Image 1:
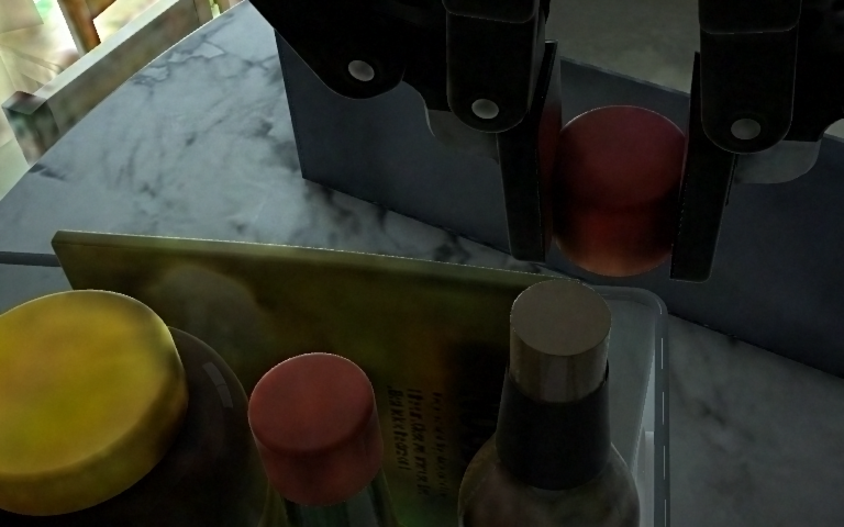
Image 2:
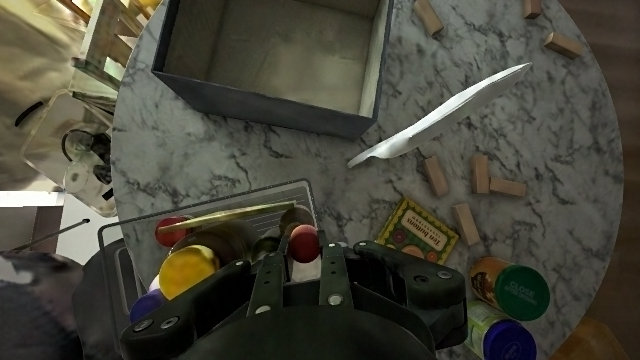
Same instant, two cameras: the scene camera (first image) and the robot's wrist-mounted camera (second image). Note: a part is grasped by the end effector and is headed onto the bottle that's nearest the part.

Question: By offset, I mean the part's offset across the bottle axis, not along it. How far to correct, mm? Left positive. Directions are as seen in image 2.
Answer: 9 mm
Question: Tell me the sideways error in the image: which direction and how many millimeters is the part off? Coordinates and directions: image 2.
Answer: Right, 9 mm
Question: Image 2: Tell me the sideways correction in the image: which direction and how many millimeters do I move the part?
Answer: Left, 9 mm
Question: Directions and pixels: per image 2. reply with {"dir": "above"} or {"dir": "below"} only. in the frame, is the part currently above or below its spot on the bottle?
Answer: {"dir": "above"}
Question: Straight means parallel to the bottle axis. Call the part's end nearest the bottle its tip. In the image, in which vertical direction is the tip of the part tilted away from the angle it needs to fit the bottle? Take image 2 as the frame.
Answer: Up
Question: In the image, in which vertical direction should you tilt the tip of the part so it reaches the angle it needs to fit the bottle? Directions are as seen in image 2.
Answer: Down
